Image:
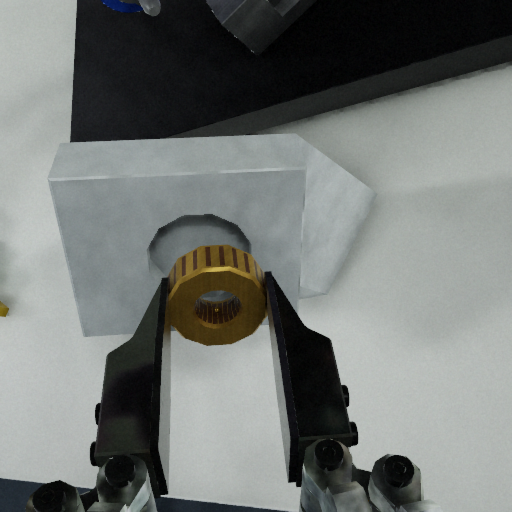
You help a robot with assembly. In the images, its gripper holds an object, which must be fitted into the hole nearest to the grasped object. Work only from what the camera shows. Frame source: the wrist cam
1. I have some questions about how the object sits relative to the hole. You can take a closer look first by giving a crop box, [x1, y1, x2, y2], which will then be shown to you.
[110, 150, 330, 370]
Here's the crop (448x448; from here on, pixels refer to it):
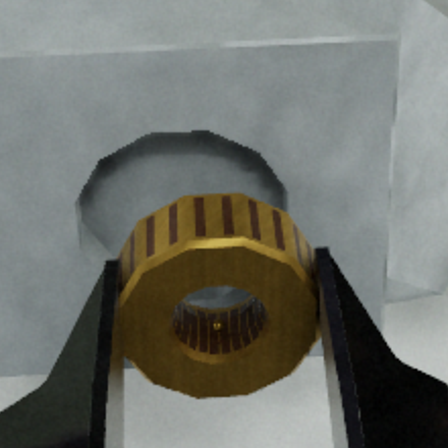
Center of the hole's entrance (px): (183, 220)
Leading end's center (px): (215, 271)
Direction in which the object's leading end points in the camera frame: [-0.09, -0.57, 0.81]
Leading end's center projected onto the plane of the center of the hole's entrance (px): (210, 195)
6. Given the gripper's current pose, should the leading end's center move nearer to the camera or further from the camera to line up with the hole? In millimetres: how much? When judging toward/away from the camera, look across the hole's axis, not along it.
4.6 mm further
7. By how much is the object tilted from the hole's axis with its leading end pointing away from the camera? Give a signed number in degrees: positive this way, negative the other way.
1
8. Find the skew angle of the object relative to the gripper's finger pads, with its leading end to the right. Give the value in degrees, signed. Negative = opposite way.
-1
